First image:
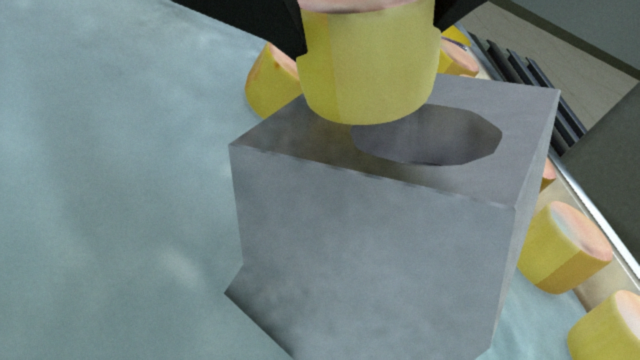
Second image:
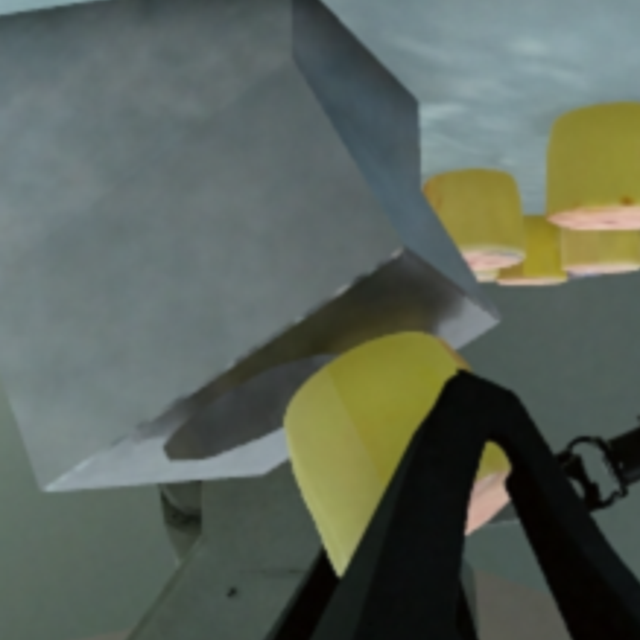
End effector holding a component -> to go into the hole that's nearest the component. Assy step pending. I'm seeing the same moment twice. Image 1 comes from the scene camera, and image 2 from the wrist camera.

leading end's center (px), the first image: [368, 98]
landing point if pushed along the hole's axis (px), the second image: [353, 360]
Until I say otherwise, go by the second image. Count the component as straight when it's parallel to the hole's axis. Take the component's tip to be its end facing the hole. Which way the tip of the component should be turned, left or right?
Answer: It should be turned to the left.
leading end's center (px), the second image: [362, 378]
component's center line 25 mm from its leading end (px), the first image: [363, 13]
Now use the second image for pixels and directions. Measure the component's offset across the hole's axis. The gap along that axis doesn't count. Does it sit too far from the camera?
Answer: No.
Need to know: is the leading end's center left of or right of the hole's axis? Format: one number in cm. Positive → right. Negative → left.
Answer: 2.00
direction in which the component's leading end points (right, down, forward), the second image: [-0.45, -0.76, 0.48]
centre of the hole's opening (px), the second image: [261, 409]
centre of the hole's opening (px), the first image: [424, 131]
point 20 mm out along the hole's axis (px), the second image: [305, 503]
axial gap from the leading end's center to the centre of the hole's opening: 0.42 cm
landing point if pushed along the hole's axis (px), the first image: [368, 111]
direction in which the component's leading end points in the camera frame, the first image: [0.11, 0.79, 0.60]
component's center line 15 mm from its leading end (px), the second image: [396, 445]
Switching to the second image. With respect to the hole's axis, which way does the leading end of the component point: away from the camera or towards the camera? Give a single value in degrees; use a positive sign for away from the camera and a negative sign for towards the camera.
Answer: 8
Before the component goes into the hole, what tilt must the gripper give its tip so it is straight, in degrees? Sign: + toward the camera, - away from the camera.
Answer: +8°
